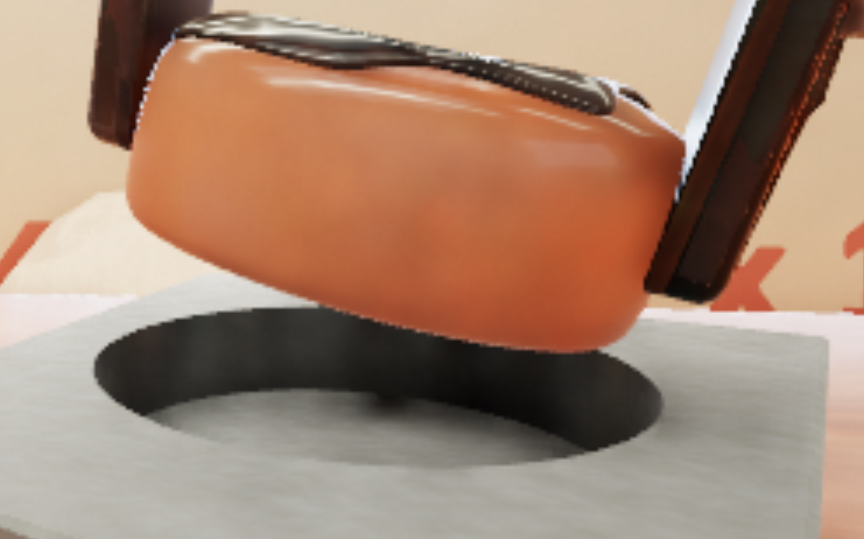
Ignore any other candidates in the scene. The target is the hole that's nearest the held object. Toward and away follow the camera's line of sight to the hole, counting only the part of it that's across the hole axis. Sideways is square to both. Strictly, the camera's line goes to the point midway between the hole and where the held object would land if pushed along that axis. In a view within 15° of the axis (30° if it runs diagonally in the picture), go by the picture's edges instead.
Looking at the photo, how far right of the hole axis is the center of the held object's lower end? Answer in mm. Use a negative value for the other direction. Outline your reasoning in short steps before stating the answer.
Leading end at (353, 264), hole at (350, 365)
Gap along the axis ≈ 13.1 mm
Pushed straight in, it lands at (351, 365)
Its miss has a component of 1.2 px right
Scale that way ≈ 8.44 px/mm
Offset = 1.2 / 8.44 = 0.1 mm
So: 0.1
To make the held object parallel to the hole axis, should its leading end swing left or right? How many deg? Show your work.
Leading end at (353, 264)
20 mm back along its center line: (402, 105)
If it were straight, that would be at (356, 101)
The difference has a component of 45.7 px right
At about 9.0 px/mm, that's 45.7 / 9.0 = 5.1 mm
Its upper end leans asin(5.1 / 20) = 15° that way, so its leading end points left
So: Right, 15 degrees
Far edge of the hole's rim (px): (351, 306)
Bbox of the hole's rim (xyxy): [94, 306, 660, 467]
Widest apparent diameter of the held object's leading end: 511 px
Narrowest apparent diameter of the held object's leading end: 89 px
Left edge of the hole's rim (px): (99, 352)
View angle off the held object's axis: 80 degrees
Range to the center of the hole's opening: 13.1 cm
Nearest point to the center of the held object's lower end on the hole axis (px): (352, 264)
